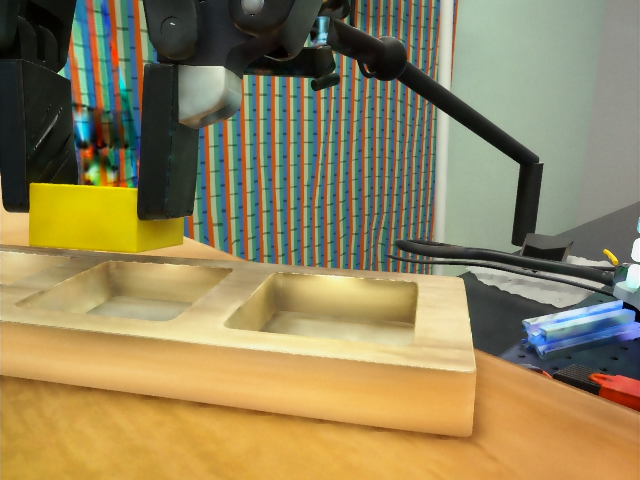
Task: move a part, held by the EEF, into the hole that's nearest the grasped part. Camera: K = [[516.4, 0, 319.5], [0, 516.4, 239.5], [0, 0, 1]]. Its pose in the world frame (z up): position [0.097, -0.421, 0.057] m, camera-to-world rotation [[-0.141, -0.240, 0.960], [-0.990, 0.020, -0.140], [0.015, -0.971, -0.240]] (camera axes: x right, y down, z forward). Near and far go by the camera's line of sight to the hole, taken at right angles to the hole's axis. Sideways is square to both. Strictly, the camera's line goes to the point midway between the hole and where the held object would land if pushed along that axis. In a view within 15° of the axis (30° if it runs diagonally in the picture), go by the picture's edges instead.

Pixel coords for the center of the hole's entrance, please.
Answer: (134, 286)
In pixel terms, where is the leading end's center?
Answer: (113, 245)
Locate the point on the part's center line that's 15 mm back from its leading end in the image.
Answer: (115, 191)
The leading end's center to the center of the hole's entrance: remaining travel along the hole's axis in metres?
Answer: 0.0068 m
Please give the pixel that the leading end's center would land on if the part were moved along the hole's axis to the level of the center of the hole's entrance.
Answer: (115, 269)
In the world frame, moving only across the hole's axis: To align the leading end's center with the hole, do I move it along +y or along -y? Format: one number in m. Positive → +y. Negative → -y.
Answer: -0.0080
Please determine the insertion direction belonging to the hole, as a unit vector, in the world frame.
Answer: [0.00, 0.00, -1.00]
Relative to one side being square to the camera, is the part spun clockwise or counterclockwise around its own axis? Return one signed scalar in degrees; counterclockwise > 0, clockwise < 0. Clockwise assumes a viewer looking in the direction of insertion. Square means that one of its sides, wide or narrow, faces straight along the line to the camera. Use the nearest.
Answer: -27
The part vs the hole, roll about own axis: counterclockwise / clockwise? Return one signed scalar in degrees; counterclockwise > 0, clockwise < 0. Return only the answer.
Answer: 6
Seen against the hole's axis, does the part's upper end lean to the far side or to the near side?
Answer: far side
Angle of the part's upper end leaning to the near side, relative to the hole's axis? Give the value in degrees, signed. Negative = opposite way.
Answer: -9
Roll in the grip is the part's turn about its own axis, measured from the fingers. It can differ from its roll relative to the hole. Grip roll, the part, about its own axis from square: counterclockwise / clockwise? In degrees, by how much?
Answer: 0 deg
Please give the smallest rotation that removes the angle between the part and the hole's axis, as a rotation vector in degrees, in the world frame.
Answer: [-4, -10, 0]
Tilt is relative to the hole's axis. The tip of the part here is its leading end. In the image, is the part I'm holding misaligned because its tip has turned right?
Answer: No
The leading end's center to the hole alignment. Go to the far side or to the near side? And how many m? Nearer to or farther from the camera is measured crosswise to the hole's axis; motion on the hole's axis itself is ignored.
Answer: near side, 0.0164 m
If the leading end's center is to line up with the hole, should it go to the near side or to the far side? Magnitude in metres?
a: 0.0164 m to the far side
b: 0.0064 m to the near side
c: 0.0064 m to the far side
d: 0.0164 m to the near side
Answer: d
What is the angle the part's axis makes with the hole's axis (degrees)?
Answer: 10 deg
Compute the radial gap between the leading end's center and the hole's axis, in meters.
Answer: 0.0170 m
